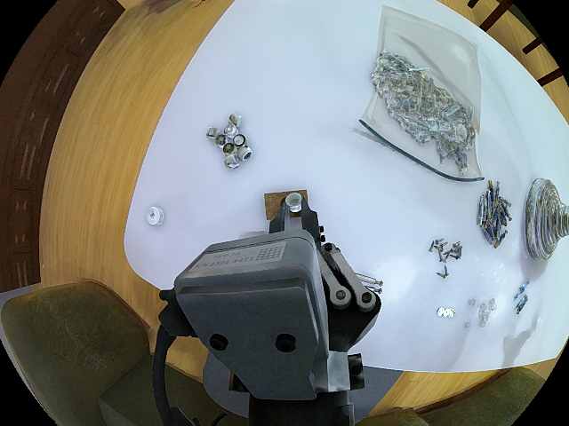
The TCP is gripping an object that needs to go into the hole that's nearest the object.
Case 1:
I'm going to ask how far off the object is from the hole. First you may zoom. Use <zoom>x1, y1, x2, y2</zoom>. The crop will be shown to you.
<zoom>260, 150, 360, 250</zoom>
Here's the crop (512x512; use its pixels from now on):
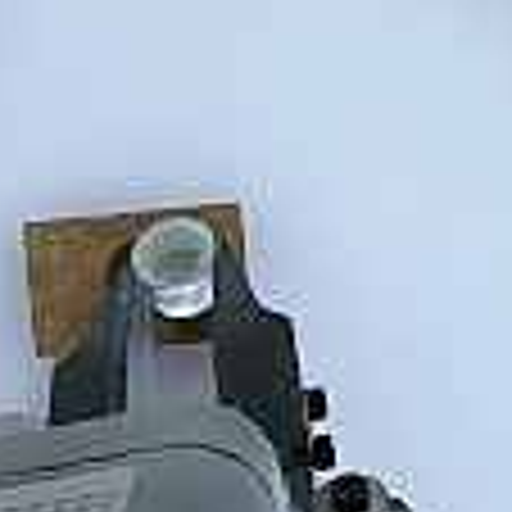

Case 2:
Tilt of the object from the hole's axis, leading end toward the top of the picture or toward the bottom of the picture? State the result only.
down

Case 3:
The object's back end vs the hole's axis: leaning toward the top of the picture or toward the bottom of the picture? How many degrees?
up, 32 degrees

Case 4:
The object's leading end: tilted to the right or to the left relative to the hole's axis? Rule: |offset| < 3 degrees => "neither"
right

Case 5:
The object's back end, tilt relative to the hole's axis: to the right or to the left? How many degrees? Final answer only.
left, 11 degrees

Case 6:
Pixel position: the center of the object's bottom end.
x=186, y=287

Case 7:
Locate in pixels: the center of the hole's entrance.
x=144, y=279

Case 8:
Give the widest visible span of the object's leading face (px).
78 px

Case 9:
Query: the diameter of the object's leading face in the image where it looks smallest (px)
63 px

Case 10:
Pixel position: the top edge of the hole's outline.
x=144, y=238

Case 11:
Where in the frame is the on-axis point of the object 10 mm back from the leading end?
x=175, y=256

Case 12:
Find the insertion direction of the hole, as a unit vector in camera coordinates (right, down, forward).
[0.08, -0.01, 1.00]

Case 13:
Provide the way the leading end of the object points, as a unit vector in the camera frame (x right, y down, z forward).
[0.25, 0.52, 0.82]

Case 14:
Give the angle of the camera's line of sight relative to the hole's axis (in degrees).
4 degrees

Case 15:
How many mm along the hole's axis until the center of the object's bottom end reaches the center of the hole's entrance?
Unclear when looking along the axis: about 1 to 23 mm. A look from the side would help.

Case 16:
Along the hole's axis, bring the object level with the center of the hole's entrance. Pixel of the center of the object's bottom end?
x=188, y=288
